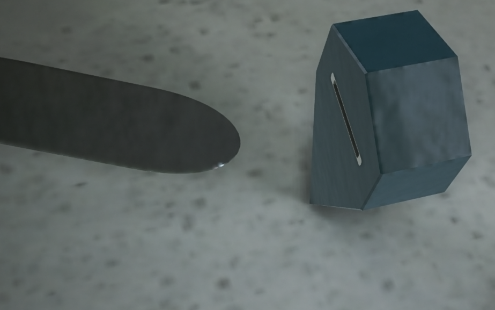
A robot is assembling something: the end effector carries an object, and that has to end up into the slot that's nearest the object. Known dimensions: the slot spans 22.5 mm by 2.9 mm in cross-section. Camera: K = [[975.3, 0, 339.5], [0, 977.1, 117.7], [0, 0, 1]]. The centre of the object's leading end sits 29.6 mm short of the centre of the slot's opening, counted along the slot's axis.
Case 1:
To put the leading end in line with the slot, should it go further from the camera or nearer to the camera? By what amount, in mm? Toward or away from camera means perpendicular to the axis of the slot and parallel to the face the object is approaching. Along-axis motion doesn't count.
2.9 mm further

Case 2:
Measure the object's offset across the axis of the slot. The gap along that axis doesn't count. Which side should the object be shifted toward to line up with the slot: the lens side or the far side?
the far side

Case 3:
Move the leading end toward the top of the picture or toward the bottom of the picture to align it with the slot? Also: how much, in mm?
1.8 mm up

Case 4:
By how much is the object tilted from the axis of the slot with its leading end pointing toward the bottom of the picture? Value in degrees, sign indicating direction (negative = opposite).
+23

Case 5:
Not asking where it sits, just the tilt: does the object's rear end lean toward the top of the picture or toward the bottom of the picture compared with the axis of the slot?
Up

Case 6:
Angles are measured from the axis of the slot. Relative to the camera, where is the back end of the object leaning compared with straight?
Away from the camera

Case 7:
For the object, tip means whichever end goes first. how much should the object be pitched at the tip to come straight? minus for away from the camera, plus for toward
-8°

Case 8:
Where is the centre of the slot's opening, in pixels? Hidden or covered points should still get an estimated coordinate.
(345, 118)

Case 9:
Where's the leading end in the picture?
(240, 146)

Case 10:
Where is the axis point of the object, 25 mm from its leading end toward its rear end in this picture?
(141, 126)

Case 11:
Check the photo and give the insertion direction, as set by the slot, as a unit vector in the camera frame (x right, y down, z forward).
[0.94, -0.18, 0.28]

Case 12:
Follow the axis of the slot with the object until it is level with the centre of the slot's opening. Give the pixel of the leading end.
(350, 124)
